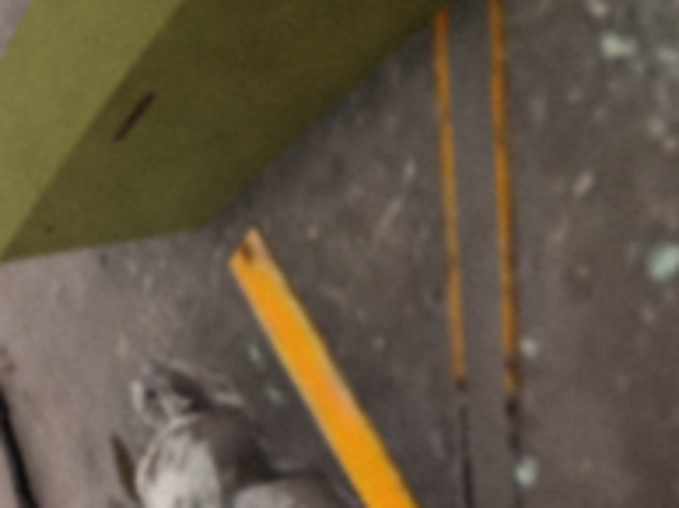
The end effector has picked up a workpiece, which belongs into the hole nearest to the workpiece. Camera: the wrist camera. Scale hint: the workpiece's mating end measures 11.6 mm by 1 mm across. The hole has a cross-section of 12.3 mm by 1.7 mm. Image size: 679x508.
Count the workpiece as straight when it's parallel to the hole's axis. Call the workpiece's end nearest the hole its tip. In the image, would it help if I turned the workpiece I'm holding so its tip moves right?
Yes

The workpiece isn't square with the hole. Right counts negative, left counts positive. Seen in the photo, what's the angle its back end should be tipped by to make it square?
5°

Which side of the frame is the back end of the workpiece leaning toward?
Right

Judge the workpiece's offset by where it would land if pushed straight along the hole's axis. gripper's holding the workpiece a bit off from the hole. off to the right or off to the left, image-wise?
to the right

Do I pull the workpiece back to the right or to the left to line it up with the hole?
left
